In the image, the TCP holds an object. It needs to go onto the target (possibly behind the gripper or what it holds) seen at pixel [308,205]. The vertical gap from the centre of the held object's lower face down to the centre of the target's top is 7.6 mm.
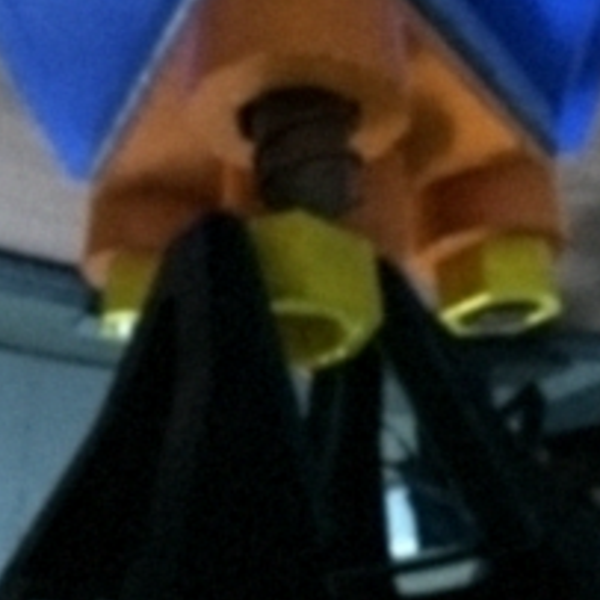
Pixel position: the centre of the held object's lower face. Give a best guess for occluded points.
(277, 258)
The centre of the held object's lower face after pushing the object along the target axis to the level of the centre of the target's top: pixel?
(277, 220)
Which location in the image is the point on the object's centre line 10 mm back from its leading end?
(280, 309)
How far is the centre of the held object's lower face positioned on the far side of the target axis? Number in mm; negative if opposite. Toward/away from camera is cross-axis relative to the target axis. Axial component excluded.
6.1
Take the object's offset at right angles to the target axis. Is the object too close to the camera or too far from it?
Too far
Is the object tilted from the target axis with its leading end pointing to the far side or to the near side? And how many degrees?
6.3 deg to the far side
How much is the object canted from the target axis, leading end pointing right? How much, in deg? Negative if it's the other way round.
-2.6
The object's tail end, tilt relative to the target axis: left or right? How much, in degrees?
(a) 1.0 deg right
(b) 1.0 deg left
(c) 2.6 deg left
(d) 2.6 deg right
d
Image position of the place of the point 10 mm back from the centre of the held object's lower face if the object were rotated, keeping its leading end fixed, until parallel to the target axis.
(278, 311)
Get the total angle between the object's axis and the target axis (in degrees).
6.8
